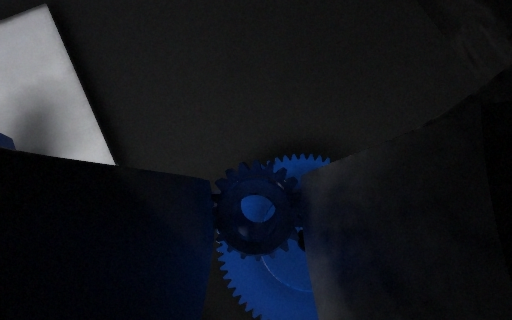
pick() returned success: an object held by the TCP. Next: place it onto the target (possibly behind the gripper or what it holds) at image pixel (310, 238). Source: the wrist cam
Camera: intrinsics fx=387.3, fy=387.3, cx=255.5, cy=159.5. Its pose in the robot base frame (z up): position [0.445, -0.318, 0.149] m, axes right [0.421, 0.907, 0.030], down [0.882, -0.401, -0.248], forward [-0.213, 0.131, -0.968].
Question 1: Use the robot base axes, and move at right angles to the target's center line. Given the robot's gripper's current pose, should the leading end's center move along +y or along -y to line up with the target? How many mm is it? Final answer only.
14 mm +y
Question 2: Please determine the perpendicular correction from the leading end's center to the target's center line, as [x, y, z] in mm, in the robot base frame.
[13.5, 13.8, 0.0]
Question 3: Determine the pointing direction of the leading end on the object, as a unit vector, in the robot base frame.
[-0.20, 0.17, -0.97]
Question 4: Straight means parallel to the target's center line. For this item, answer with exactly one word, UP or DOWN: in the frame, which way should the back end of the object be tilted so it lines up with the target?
UP
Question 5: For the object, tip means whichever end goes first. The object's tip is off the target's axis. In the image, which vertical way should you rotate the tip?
Down
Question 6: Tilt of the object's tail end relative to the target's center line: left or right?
Left
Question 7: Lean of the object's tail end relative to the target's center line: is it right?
No
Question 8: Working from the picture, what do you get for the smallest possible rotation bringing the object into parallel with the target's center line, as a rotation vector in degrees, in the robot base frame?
[-10, -12, 0]
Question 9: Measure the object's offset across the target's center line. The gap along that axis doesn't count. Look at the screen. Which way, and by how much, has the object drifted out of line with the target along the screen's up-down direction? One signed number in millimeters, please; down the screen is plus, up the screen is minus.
-6 mm
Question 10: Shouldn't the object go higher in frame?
No
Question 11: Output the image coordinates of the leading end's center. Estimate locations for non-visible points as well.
(258, 204)
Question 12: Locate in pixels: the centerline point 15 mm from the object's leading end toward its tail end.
(256, 213)
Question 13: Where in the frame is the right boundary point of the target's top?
(361, 238)
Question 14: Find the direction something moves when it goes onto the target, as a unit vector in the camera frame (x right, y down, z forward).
[-0.03, 0.25, 0.97]
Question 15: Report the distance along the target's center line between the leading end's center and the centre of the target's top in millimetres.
Can't tell exactly from nearly end-on: roughly 31 to 45 mm. A look from the side would help.
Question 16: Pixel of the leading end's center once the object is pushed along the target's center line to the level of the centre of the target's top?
(254, 218)
